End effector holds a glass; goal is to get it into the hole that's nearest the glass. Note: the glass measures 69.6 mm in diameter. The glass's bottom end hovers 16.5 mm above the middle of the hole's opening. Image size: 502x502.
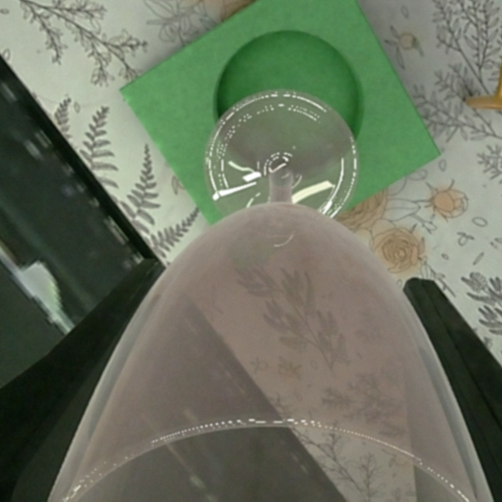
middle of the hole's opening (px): [288, 107]
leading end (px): [281, 167]
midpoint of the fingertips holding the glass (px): [284, 264]
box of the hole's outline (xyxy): [212, 29, 364, 181]
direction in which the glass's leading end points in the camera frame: [0.00, -0.27, 0.96]
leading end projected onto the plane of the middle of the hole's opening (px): [281, 160]

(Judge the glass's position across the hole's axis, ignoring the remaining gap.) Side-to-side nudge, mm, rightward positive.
3.6 mm

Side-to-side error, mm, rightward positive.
-3.6 mm

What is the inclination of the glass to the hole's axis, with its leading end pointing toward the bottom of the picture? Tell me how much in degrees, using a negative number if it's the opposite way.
-1

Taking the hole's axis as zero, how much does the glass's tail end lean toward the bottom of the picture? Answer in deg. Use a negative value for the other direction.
1

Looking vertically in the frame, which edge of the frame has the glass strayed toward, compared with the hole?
The bottom edge

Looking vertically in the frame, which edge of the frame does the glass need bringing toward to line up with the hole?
The top edge

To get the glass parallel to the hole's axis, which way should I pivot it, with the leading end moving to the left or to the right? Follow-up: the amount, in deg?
1° left
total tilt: 2°
